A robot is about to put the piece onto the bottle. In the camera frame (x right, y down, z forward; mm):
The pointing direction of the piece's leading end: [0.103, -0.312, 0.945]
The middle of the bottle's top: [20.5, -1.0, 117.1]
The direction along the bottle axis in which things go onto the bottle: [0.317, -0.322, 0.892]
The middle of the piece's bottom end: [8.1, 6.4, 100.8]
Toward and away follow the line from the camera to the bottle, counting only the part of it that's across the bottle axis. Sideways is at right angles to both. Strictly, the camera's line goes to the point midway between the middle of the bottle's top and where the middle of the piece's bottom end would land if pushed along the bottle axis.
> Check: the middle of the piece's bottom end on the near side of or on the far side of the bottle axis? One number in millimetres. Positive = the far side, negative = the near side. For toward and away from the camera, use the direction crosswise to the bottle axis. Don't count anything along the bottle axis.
4

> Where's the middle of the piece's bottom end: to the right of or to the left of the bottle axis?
left

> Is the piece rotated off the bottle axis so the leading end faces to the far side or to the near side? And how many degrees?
7° to the far side

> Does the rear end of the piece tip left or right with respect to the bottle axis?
right
